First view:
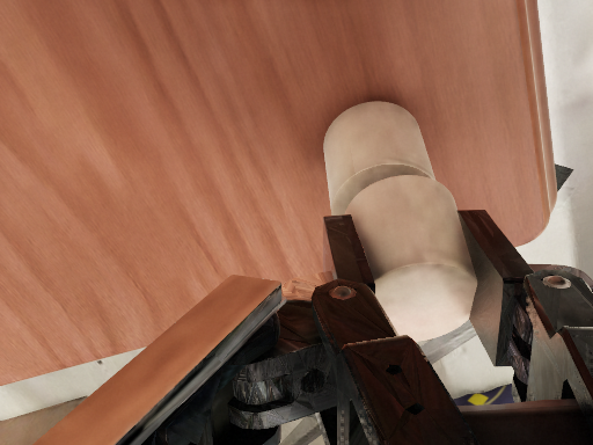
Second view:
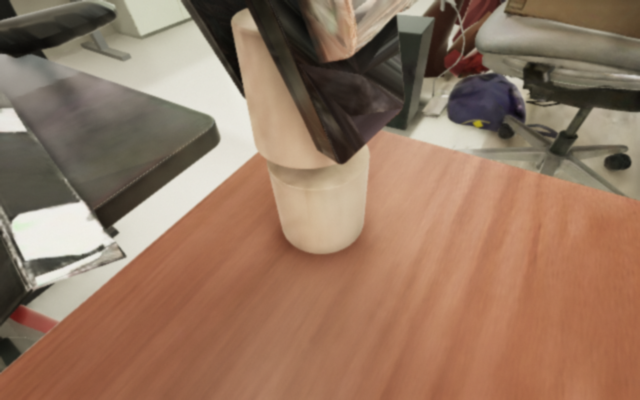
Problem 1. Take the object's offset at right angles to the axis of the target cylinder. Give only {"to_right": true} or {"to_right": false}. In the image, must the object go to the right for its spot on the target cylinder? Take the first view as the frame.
{"to_right": false}

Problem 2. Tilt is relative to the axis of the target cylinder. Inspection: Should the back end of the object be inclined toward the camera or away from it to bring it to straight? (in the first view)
The back end should be inclined 4° toward the camera.

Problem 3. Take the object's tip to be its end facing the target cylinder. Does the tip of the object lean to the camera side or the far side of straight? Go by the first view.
It leans to the camera side, by 4°.
